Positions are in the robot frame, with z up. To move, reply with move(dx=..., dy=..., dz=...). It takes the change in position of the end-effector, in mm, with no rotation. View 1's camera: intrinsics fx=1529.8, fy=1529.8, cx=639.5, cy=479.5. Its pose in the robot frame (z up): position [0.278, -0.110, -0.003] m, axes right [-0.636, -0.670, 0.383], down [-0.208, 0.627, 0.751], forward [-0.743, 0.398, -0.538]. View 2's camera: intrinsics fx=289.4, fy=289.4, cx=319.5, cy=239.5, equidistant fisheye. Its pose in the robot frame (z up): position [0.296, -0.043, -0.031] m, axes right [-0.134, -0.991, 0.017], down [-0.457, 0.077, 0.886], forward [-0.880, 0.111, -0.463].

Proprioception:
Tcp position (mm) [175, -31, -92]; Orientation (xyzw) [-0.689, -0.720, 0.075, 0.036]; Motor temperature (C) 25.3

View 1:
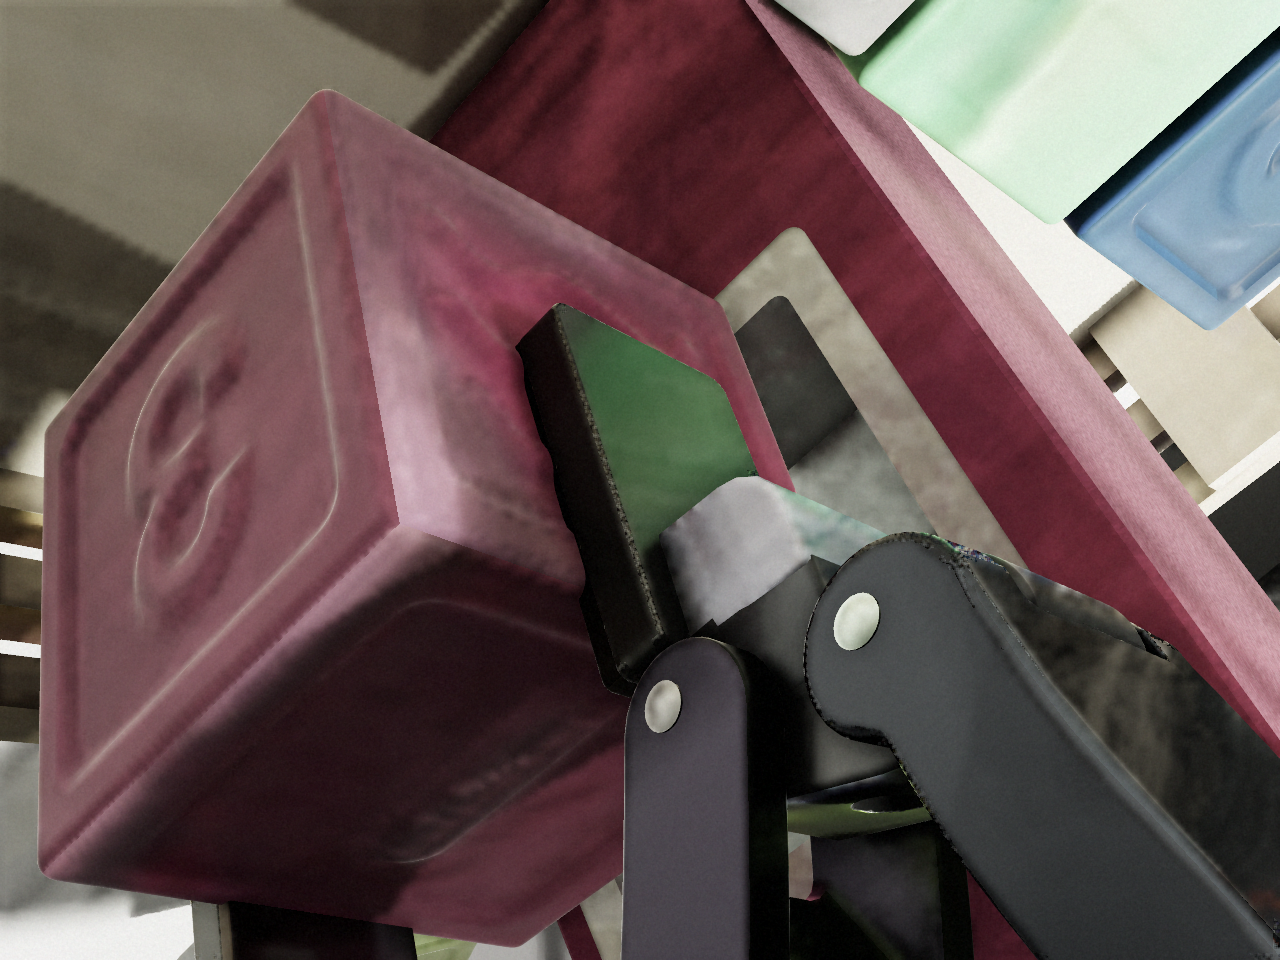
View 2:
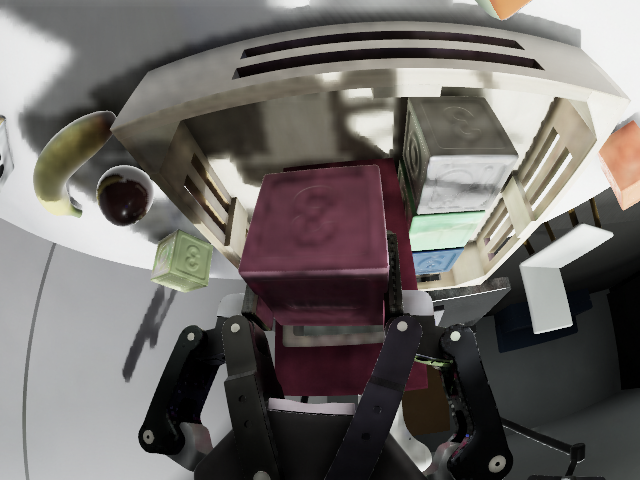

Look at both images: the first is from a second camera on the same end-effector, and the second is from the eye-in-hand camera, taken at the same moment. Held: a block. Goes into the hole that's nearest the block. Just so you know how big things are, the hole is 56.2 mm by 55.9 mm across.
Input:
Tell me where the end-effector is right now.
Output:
[175, -31, -92]
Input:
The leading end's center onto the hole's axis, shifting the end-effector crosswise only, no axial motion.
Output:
move(dx=0, dy=-3, dz=0)
